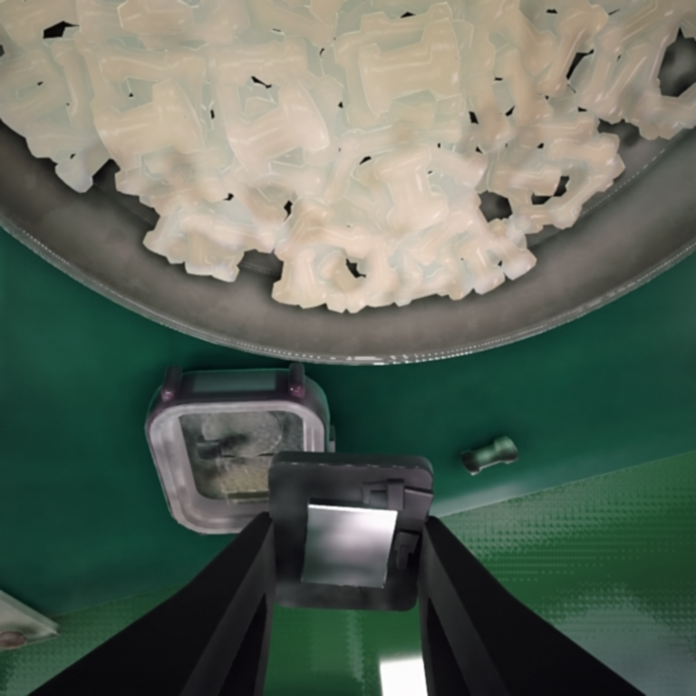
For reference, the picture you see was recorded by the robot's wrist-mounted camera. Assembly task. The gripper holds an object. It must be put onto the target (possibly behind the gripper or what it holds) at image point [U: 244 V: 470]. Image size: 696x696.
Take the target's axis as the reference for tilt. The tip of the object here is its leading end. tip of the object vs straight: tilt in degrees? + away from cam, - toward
+12°
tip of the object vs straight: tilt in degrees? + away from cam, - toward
+12°
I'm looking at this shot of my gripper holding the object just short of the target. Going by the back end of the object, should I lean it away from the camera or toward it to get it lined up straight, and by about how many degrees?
Away from the camera, 12°
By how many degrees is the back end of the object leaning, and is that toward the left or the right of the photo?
6°, toward the left.
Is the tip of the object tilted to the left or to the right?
The tip is tilted to the right.
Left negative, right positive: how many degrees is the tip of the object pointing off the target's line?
6°
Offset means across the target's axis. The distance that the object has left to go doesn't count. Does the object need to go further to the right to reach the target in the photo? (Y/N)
N
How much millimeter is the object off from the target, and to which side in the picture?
21 mm to the right
